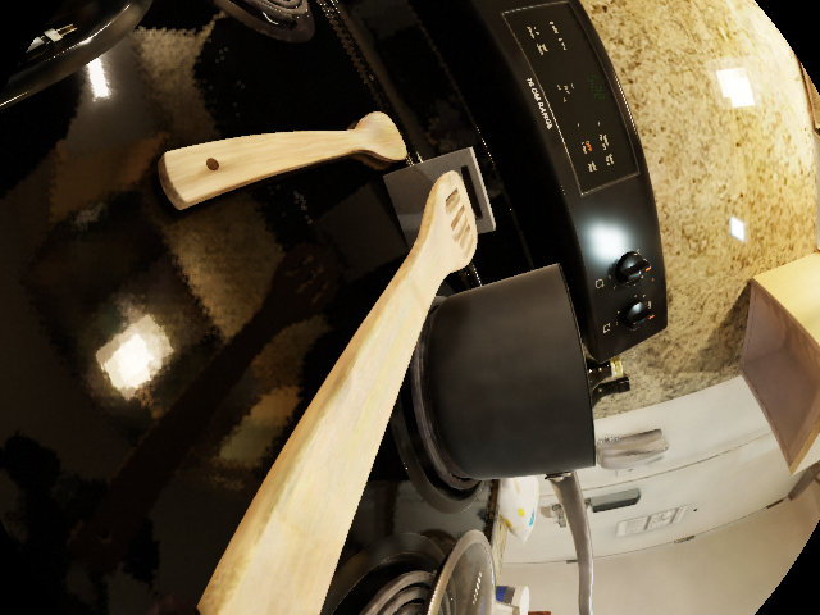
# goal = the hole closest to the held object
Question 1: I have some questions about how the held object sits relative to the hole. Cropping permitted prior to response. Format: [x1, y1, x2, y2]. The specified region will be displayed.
[330, 140, 510, 320]
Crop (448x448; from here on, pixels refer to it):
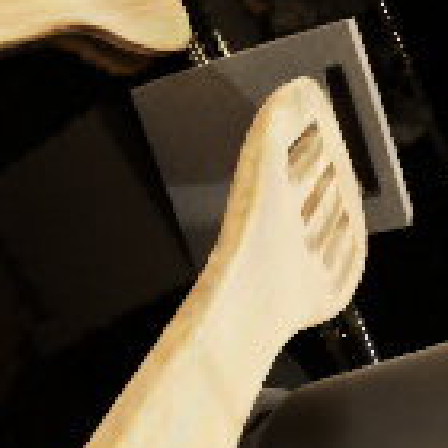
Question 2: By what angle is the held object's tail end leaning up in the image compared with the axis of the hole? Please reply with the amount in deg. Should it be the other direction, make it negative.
-4
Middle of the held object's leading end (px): (338, 150)
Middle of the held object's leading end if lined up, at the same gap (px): (341, 143)
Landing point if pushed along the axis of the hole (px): (345, 139)
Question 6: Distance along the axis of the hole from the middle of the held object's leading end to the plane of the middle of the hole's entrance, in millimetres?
Unclear from nearly end-on: roughly 12 to 40 mm. A look from the side would settle it.
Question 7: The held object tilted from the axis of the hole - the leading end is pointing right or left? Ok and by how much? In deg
0°
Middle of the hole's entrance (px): (348, 133)
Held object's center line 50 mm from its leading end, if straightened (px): (314, 186)
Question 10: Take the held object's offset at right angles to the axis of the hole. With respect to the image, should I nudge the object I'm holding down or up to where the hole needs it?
up
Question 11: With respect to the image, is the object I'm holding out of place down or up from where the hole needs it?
down
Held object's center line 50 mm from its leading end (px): (312, 200)
